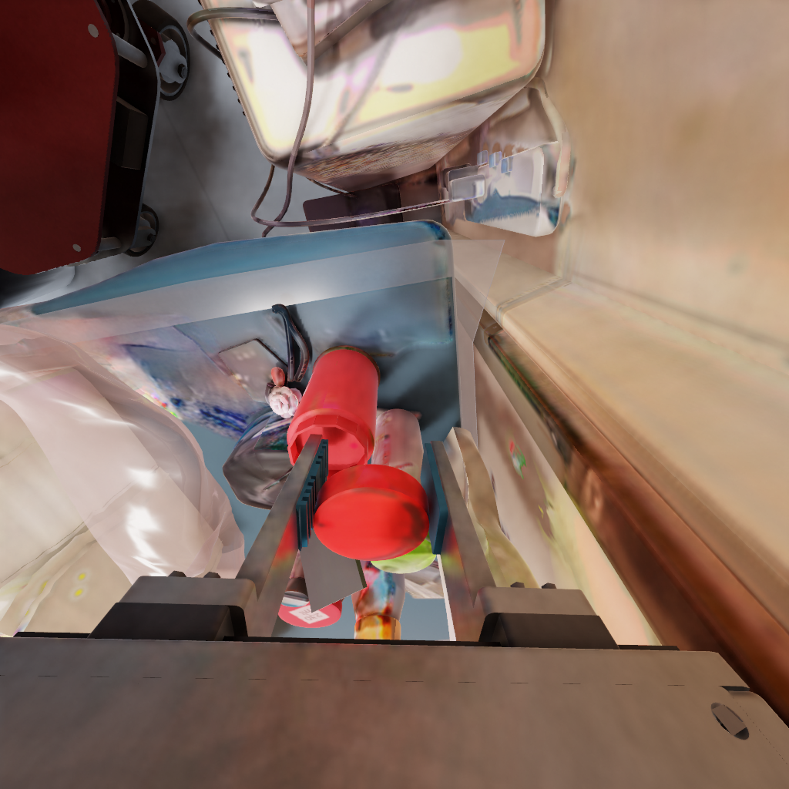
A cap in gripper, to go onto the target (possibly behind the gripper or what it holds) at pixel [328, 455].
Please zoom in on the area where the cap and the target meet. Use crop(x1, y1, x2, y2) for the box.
crop(250, 320, 510, 580)
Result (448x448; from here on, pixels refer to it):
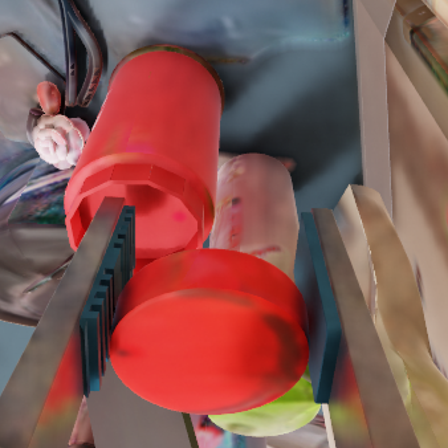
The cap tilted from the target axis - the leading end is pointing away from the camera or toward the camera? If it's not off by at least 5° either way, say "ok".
ok
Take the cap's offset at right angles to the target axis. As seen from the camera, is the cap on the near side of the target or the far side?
near
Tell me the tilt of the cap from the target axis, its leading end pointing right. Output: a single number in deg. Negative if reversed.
0.8
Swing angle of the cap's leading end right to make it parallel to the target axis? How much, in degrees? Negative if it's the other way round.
-0.8
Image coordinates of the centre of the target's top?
(135, 233)
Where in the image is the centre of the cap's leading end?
(212, 316)
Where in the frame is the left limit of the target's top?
(65, 225)
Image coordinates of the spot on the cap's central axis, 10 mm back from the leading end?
(210, 351)
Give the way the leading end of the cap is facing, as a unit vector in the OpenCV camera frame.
[-0.01, -0.51, 0.86]
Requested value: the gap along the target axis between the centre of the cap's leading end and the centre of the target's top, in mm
31.0 mm
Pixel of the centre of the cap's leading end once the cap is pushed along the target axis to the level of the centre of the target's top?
(216, 230)
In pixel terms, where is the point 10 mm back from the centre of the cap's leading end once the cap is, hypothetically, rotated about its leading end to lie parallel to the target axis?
(210, 351)
